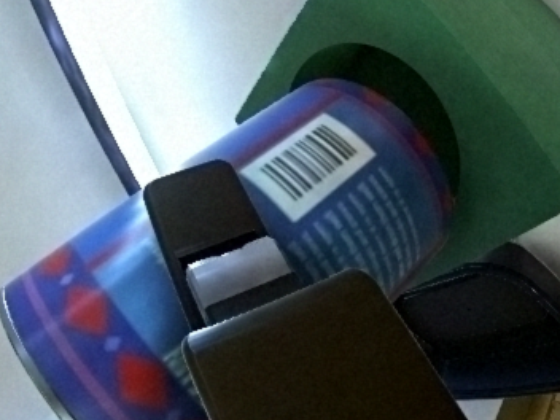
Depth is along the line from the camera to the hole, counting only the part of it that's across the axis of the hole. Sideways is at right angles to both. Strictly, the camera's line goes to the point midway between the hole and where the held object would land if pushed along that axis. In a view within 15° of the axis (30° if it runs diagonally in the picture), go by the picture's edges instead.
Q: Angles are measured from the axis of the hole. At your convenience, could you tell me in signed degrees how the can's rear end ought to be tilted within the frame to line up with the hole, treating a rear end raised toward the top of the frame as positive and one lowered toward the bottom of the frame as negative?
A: +6°
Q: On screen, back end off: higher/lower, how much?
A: Lower, 6°
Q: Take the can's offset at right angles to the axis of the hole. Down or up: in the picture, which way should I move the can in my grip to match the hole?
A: up
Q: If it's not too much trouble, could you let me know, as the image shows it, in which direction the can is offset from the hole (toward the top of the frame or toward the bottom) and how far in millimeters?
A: Toward the bottom of the frame, 8 mm
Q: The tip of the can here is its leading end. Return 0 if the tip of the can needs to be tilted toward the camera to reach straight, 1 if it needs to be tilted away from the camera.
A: 1
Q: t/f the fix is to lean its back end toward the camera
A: true
